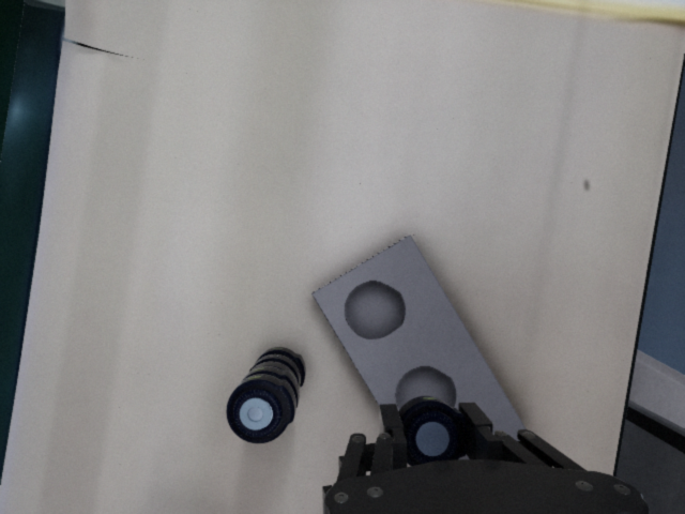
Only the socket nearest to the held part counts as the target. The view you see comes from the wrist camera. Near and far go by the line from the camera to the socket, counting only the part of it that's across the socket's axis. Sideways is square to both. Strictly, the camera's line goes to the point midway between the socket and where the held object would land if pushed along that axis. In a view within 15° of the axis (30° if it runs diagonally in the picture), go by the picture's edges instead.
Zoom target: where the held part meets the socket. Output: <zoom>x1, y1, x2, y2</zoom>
<zoom>330, 330, 510, 510</zoom>
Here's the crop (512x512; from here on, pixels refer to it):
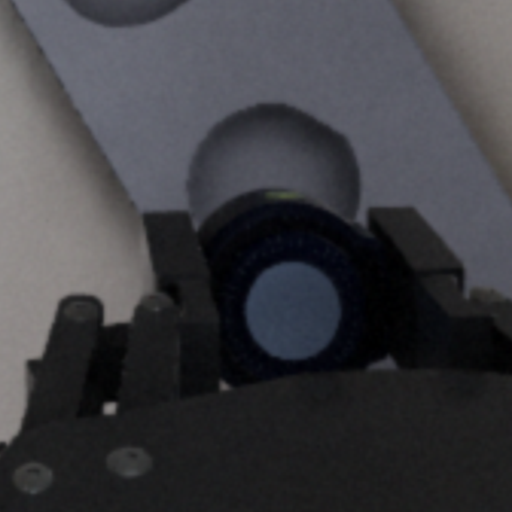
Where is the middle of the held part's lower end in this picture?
[280, 283]
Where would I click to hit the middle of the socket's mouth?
[274, 186]
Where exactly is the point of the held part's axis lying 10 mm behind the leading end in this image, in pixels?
[295, 305]
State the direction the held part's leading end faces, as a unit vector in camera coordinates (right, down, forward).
[-0.02, 0.07, 1.00]
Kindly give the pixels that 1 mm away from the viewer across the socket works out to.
4.8
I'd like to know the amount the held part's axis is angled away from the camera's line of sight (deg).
21°
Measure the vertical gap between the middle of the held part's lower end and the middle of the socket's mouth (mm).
64.4 mm
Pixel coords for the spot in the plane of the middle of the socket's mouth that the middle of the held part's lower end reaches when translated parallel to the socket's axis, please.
[217, 153]
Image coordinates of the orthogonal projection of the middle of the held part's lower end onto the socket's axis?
[357, 327]
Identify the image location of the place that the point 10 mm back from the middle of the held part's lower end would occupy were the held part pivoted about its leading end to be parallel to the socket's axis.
[294, 311]
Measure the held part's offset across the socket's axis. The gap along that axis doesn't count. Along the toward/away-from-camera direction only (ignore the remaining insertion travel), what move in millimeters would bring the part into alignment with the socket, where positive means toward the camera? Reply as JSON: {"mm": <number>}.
{"mm": -11.7}
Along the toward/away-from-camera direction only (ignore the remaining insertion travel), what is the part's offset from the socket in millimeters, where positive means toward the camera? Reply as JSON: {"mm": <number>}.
{"mm": 11.7}
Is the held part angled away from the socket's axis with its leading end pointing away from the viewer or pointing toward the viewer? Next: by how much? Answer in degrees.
away, 4°
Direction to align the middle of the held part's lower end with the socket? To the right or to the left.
right
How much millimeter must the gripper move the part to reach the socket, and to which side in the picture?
7.2 mm to the right
